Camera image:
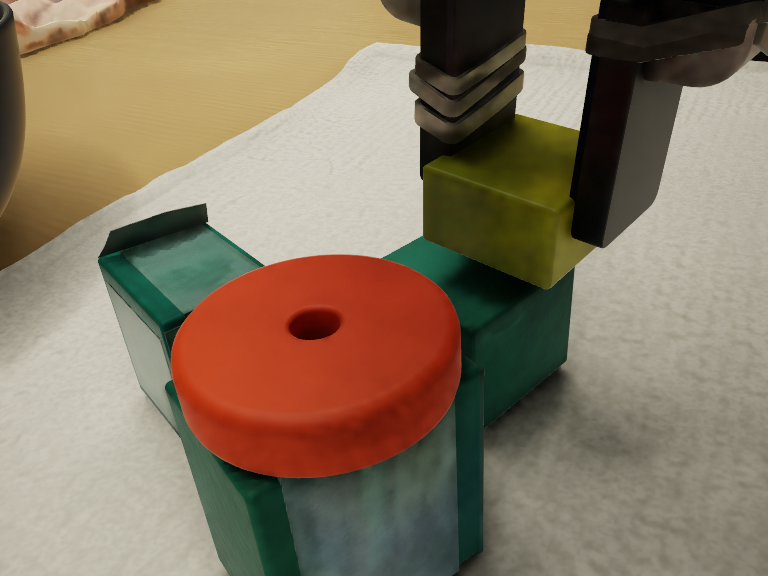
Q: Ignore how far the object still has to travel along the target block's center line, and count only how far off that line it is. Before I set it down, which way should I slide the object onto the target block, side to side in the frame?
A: Left
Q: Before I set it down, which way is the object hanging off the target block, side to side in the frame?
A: Right
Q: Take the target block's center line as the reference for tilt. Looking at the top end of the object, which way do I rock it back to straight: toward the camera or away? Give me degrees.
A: Away from the camera, 2°
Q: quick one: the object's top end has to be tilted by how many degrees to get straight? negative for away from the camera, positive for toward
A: -2°
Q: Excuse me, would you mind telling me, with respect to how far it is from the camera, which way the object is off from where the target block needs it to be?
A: Too near the camera
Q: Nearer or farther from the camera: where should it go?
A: farther
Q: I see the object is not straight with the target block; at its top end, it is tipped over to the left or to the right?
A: It is tipped to the right.
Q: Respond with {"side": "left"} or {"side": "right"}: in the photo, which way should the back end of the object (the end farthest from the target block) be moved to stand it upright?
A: {"side": "left"}
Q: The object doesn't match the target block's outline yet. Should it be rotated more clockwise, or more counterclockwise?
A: It should be rotated more clockwise.
